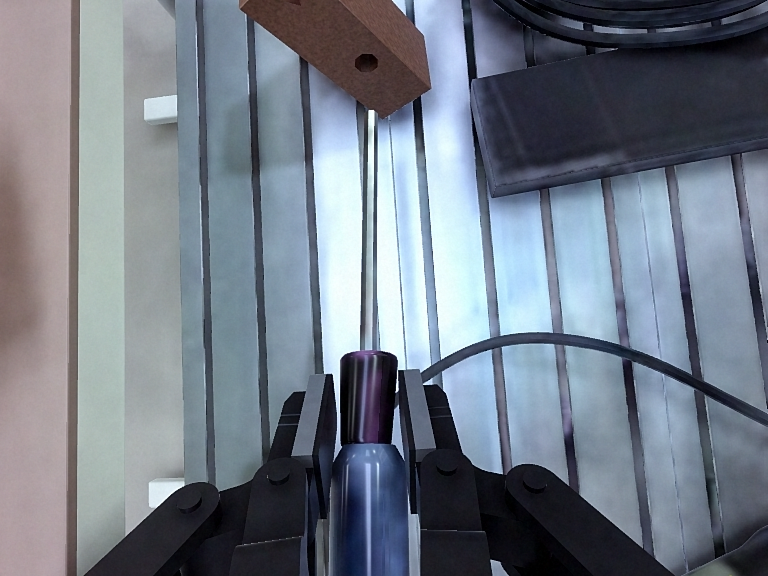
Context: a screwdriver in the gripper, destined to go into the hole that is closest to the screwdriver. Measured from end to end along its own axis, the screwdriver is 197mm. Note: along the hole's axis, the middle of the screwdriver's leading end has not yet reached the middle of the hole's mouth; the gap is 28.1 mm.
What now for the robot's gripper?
Swing the screwdriver's tail end 4.2° right, pivoting on its leading end. Then guide it straight in.
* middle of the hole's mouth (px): x=366, y=63
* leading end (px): x=370, y=115
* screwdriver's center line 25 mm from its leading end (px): x=370, y=165
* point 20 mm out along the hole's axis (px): x=369, y=100
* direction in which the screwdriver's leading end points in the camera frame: [0.00, -0.93, 0.37]
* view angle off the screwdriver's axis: 47.6°
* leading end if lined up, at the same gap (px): x=370, y=115
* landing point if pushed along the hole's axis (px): x=366, y=62
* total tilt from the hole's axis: 4.6°
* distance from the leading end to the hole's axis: 0.4 mm
